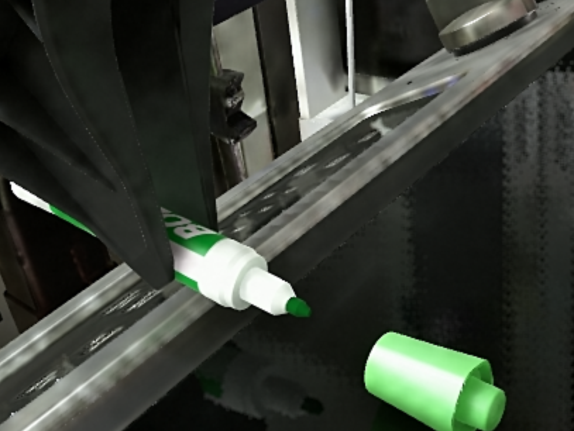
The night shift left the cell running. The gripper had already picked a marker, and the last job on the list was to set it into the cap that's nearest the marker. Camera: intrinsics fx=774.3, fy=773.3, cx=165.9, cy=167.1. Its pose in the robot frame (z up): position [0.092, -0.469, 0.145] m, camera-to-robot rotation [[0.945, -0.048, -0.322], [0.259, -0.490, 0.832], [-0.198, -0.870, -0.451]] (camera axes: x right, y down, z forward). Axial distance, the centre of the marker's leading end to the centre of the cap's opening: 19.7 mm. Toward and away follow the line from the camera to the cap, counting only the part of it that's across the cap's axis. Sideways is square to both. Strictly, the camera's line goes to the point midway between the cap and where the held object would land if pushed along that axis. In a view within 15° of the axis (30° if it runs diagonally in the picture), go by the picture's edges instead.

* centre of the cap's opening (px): (382, 362)
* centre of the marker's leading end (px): (310, 313)
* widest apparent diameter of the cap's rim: 59 px
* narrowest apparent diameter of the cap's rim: 27 px
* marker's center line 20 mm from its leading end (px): (247, 282)
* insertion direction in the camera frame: [0.68, 0.20, -0.70]
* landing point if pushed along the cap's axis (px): (377, 341)

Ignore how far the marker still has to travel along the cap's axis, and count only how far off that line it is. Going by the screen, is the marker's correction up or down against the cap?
The correction is down on the screen.

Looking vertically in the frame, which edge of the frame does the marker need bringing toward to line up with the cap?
The bottom edge

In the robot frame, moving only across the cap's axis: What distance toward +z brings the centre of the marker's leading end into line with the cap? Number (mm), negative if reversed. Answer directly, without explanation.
-7.5

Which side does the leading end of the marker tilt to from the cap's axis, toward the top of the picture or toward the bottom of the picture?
down

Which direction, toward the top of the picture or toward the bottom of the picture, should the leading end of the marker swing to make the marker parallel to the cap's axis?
up

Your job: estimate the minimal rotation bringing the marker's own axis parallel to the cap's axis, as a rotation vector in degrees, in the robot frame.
[-4, -7, -2]

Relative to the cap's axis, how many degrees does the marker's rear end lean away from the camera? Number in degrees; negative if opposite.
-7.8

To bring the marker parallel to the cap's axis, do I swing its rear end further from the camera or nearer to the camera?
further

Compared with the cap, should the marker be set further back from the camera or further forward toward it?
Further back

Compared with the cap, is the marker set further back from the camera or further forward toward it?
Further forward
